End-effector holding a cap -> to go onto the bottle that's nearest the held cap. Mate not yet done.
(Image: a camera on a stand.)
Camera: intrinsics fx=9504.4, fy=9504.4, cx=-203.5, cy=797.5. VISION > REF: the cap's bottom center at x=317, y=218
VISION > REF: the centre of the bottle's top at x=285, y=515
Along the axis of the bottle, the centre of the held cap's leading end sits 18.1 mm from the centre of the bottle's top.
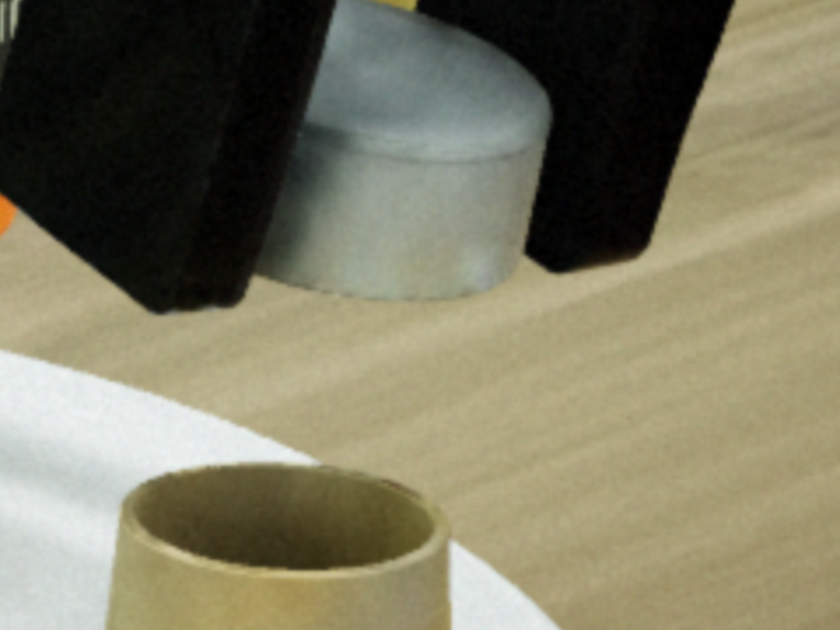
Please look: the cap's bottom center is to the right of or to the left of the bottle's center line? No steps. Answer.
right

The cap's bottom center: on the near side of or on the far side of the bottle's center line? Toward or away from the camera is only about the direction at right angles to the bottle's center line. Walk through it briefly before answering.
Bottom at x=317, y=218, bottle at x=285, y=515
Gap along the axis ≈ 18.1 mm
Pushed straight on, it lands at x=300, y=472
Its miss has a component of 44.8 px to the far side
Scale that way ≈ 5.14 px/mm
Offset = 44.8 / 5.14 = 8.7 mm
Answer: far side

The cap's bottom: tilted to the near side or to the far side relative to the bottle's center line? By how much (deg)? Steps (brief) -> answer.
If it were straight, the cap would be seen about 71° from end-on
It's seen about 68° from end-on
Its top leans 71 - 68 = 3° to the near side, so its bottom points to the far side
Answer: far side, 3°

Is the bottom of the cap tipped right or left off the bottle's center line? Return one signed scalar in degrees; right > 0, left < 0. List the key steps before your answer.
Bottom at x=317, y=218
10 mm back along its center line: x=351, y=83
If it were straight, that would be at x=327, y=76
The difference has a component of 25.0 px right
At about 15.01 px/mm, that's 25.0 / 15.01 = 1.7 mm
Its top leans asin(1.7 / 10) = 10° that way, so its bottom points left
Answer: -10

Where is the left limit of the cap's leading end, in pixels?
x=114, y=173

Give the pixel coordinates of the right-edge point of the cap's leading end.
x=520, y=263

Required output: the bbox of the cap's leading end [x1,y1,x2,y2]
[115, 129, 519, 311]

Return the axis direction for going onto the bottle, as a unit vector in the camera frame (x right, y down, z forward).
[-0.04, 0.92, 0.38]

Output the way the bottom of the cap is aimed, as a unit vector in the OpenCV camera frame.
[-0.20, 0.87, 0.44]

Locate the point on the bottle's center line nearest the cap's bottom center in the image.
x=302, y=260

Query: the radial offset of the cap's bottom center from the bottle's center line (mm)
8.8 mm
